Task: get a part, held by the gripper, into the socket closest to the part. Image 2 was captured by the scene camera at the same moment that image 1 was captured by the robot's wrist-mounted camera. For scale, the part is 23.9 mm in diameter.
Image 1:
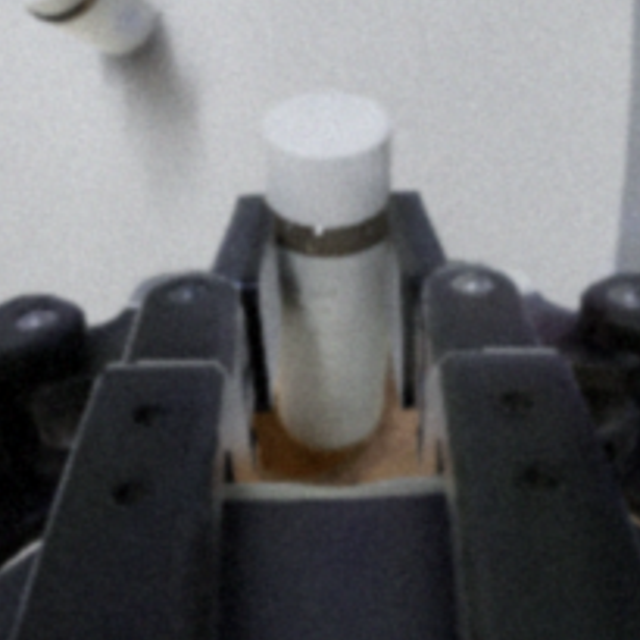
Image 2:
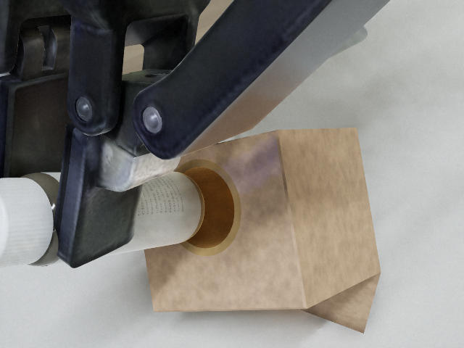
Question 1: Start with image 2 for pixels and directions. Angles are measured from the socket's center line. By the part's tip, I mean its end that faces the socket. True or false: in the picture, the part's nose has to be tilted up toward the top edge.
True
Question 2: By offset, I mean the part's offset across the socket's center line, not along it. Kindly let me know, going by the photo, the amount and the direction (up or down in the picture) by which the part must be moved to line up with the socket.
Down, 1.6 mm
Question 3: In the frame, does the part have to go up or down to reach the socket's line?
It has to go down in the frame.
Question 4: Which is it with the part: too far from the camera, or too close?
Too far from the camera, 8.3 mm.
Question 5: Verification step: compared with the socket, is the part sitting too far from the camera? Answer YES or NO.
YES
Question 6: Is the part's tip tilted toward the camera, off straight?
No.
